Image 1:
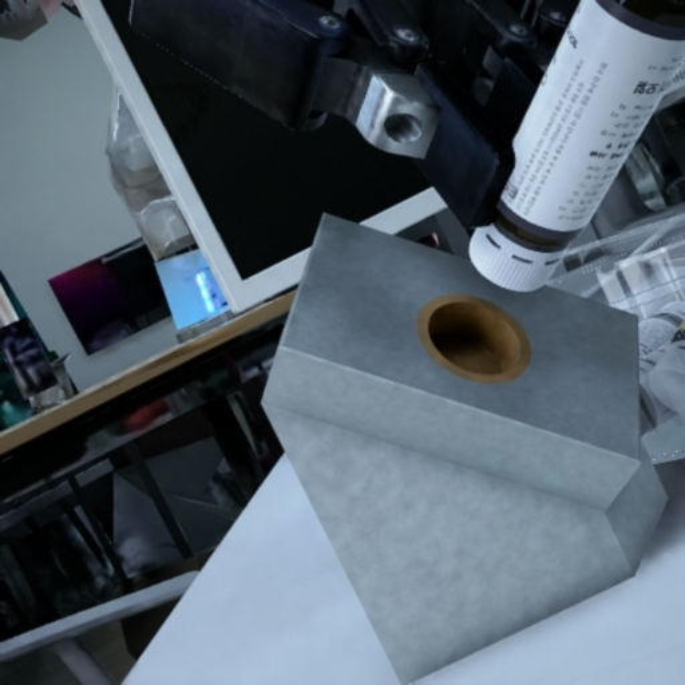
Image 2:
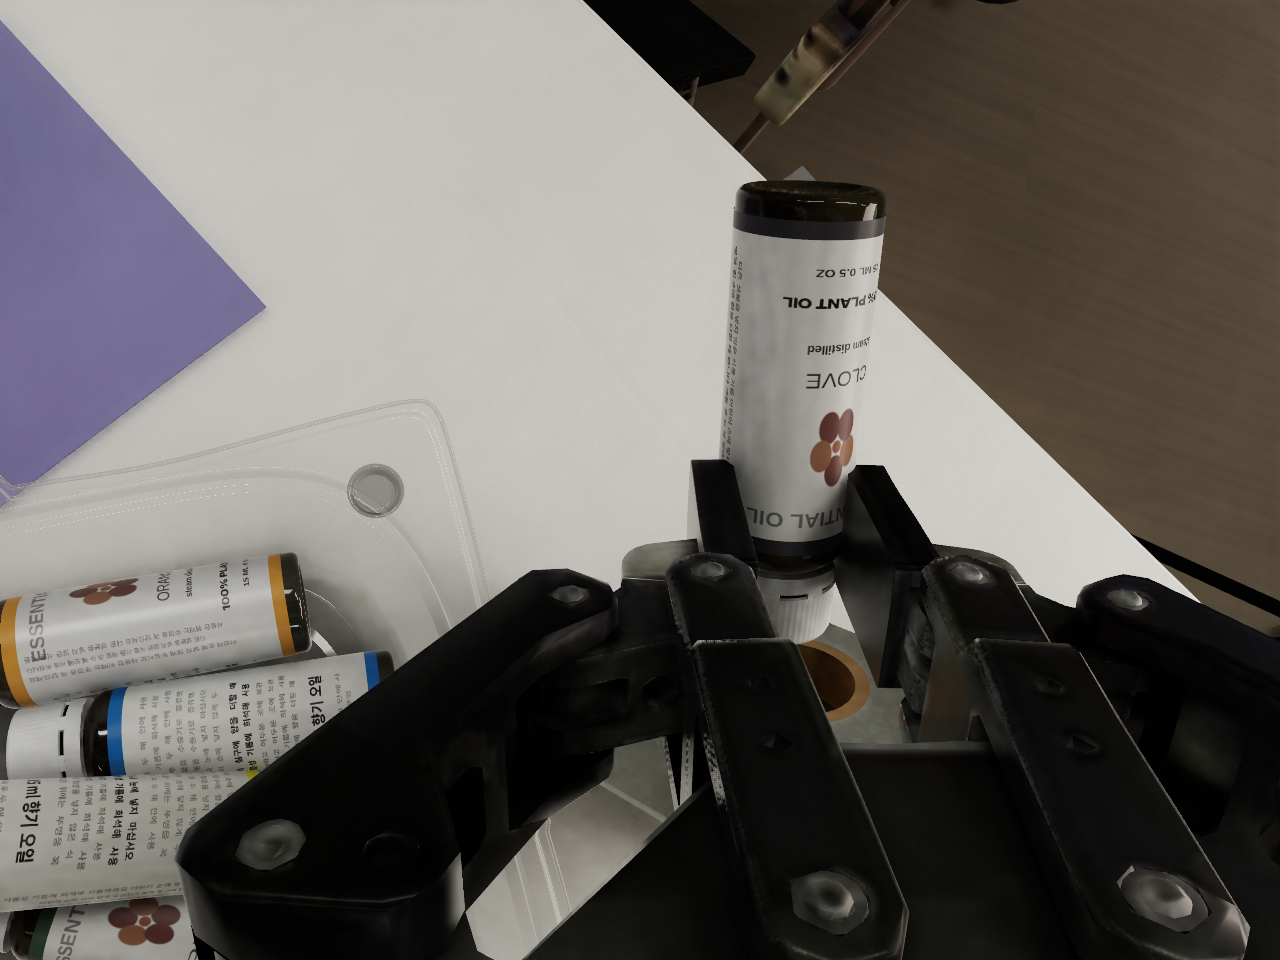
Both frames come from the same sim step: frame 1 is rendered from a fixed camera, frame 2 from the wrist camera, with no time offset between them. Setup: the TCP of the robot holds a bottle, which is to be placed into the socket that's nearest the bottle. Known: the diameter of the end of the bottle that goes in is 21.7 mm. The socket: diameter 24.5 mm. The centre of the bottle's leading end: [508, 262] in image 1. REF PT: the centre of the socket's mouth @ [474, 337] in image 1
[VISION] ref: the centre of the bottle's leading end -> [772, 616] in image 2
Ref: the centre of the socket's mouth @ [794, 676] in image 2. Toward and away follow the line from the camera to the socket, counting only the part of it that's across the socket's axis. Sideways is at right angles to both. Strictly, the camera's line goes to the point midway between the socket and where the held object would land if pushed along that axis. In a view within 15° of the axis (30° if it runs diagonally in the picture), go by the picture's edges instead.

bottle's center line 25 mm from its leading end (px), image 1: [549, 184]
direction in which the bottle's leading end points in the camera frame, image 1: [-0.26, 0.66, 0.70]
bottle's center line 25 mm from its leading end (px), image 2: [783, 496]
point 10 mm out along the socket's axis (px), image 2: [799, 634]
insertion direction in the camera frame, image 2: [-0.04, 0.92, 0.40]
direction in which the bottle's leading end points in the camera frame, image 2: [-0.02, 0.92, 0.39]
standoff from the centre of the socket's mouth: 18.3 mm
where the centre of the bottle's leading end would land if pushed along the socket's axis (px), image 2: [763, 696]
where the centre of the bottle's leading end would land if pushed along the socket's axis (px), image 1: [483, 313]

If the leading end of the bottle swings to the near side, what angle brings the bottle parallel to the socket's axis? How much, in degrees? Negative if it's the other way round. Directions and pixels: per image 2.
0

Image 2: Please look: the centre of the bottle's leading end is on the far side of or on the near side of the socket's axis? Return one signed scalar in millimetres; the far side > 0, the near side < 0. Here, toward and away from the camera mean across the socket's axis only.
-8.3

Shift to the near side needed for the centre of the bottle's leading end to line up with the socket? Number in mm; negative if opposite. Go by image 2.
-8.3

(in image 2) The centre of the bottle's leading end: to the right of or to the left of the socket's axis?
left

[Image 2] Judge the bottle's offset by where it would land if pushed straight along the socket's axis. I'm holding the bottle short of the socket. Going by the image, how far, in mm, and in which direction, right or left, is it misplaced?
5.6 mm, left
